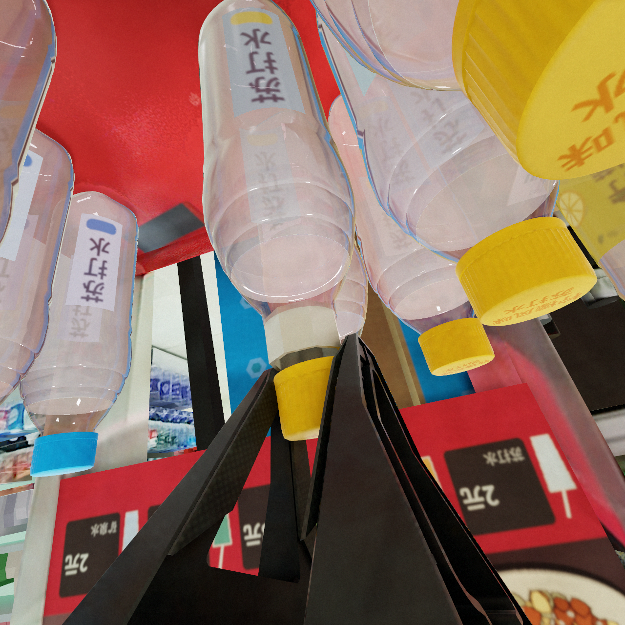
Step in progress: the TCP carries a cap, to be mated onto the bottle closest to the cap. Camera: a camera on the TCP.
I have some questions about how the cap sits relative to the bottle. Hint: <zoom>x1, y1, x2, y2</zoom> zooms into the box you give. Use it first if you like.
<zoom>250, 290, 400, 440</zoom>
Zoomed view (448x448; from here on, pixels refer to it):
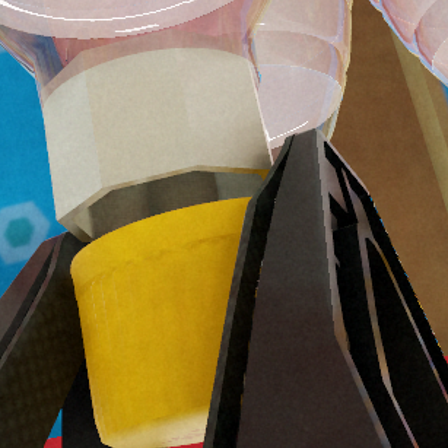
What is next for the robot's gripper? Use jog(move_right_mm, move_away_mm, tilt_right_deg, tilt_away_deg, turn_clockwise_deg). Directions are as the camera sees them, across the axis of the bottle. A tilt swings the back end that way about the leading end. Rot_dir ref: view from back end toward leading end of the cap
jog(-3.2, -2.5, 0, 1, 0)
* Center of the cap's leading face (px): [209, 246]
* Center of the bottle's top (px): [173, 207]
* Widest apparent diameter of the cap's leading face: 282 px
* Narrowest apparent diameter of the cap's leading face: 76 px
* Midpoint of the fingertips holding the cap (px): [212, 230]
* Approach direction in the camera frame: [-0.18, -0.89, 0.43]
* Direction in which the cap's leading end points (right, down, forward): [-0.18, -0.88, 0.44]
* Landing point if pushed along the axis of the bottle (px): [202, 208]
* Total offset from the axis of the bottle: 0.0041 m
